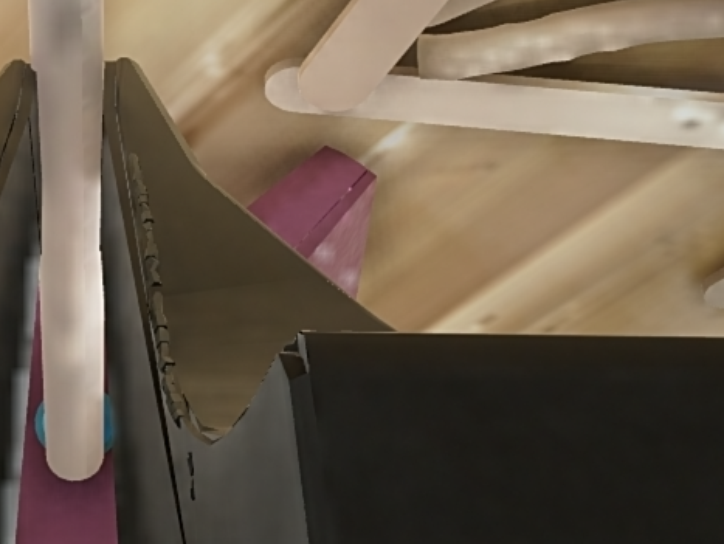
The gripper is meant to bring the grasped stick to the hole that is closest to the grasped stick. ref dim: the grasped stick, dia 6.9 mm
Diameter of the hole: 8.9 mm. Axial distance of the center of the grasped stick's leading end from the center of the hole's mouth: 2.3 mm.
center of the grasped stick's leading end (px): x=74, y=456
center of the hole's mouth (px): x=78, y=422
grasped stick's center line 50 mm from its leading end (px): x=68, y=165
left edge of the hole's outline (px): x=42, y=423
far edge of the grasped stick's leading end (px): x=74, y=432
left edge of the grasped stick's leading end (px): x=46, y=457
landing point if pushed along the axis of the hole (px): x=75, y=466
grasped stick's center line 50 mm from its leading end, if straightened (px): x=65, y=185
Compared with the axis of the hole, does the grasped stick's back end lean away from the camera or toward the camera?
away
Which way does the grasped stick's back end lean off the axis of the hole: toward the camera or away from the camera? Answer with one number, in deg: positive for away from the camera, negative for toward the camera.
+3
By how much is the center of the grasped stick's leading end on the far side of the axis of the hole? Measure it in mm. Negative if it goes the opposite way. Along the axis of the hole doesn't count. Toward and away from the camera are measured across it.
-6.2
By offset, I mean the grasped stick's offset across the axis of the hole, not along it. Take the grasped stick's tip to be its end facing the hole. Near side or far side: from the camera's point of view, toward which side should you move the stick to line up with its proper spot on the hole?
Far side
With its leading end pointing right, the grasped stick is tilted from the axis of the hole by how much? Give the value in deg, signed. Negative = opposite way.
0
